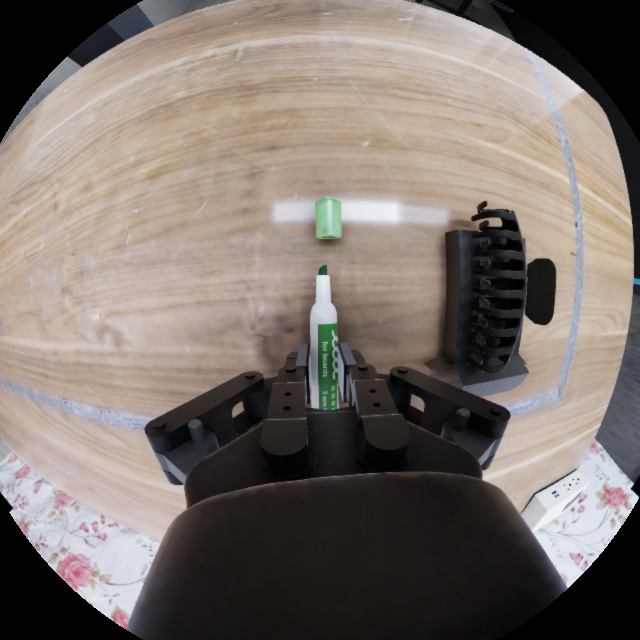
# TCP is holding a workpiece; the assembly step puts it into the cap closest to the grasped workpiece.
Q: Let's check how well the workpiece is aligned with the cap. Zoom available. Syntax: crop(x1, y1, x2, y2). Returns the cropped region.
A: crop(270, 220, 380, 330)
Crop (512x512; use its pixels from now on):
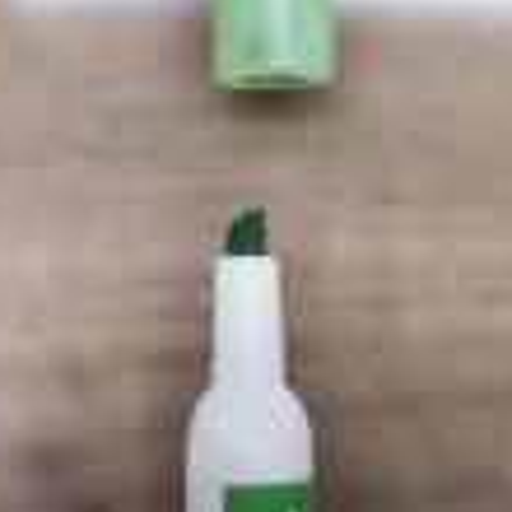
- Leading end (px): [251, 207]
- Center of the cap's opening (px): [274, 81]
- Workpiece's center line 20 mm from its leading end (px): [254, 361]
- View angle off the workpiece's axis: 83.0 degrees
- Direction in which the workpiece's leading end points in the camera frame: [-0.02, -1.00, -0.10]
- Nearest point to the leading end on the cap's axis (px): [277, 208]
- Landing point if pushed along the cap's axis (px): [248, 74]

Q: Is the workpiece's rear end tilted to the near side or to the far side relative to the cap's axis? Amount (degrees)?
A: Near side, 5.5 degrees

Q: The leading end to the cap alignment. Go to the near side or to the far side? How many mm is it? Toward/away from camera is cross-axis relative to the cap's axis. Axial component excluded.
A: Can't tell exactly from this view: somewhere between 9.0 mm to the near side and 12.0 mm to the far side. A closer look or another angle would help.

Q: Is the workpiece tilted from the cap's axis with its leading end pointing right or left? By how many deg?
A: Right, 0.1 degrees
